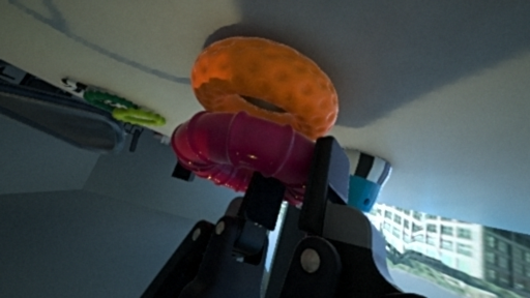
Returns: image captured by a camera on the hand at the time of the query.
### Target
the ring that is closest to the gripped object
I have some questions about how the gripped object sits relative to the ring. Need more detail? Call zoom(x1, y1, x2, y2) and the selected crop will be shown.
zoom(160, 20, 370, 230)
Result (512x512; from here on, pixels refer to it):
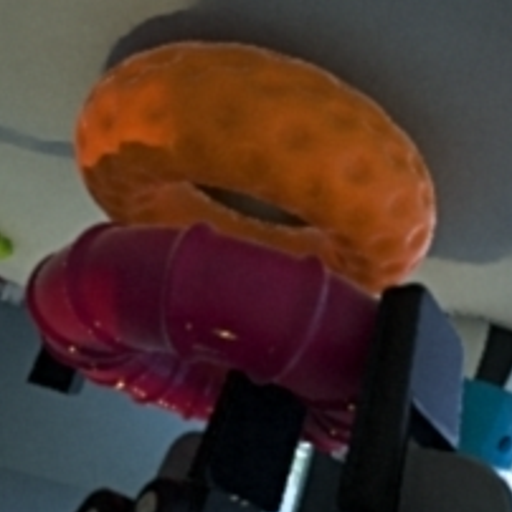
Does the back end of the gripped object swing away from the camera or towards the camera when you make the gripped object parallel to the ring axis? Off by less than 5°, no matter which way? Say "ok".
away
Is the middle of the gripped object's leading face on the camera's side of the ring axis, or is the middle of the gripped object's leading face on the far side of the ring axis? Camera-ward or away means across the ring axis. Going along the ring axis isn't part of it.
far side
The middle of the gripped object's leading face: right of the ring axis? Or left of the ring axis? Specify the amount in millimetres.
6 mm right
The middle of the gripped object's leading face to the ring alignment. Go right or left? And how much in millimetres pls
6 mm left
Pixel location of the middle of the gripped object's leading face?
(241,319)
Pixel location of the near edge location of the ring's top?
(256,173)
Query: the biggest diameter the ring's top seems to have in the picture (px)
314
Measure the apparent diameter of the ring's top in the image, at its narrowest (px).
116
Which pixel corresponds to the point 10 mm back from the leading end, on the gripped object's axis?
(231,352)
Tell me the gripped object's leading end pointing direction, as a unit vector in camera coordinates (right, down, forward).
[0.25, -0.87, 0.42]
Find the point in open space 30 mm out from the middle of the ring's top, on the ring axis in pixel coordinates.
(201,364)
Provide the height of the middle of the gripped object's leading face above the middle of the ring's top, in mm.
15
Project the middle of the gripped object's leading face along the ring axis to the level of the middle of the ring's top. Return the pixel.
(257,269)
